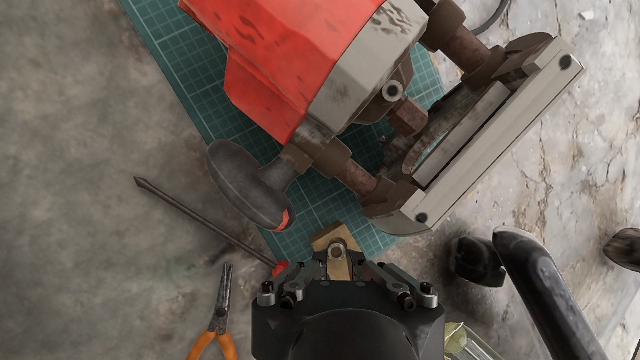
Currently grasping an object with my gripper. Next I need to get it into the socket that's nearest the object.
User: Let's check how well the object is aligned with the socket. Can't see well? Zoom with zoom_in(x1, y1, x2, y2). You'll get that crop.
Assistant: zoom_in(290, 190, 390, 290)
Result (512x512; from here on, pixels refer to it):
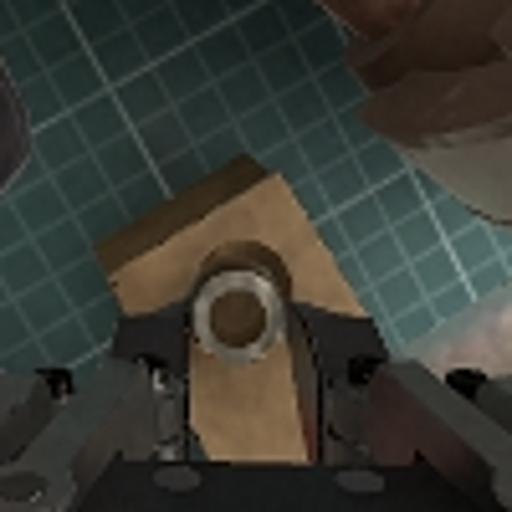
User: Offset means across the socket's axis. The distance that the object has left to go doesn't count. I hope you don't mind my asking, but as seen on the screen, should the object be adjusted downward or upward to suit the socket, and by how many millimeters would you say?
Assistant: Upward, 2.4 mm
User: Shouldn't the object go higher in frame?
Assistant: Yes
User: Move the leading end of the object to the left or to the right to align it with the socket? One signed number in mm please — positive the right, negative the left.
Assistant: 2.5
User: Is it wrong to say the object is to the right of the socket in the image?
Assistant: Yes
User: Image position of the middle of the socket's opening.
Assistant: (243, 291)
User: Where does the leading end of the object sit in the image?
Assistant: (234, 305)
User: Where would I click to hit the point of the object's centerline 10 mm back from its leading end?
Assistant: (236, 315)
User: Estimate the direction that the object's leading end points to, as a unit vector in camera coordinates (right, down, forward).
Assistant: [0.02, 0.12, 0.99]
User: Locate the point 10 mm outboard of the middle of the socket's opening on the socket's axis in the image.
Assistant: (249, 294)
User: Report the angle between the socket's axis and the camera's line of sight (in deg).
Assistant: 7°
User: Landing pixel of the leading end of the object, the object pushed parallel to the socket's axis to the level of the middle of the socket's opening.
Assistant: (231, 303)
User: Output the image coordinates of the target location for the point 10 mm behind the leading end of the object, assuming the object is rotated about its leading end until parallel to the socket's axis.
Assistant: (239, 309)
